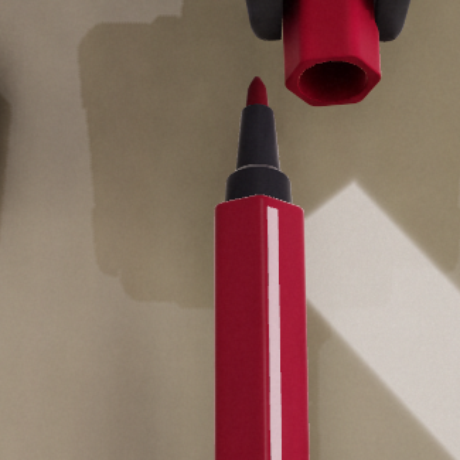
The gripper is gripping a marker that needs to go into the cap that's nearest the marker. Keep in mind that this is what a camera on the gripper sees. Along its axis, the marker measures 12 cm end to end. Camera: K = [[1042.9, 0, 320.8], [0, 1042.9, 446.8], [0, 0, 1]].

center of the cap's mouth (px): (332, 82)
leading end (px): (257, 76)
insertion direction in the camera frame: [-0.04, -0.97, 0.24]
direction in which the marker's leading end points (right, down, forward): [-0.02, -0.97, 0.23]
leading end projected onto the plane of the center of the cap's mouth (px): (256, 65)

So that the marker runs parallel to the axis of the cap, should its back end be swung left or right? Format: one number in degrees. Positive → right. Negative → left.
1

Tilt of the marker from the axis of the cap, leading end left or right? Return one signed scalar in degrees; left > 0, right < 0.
-1

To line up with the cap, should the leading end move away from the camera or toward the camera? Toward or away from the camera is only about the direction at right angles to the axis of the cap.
away

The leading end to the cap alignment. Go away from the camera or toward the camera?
away

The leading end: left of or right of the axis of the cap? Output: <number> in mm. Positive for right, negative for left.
-8.9
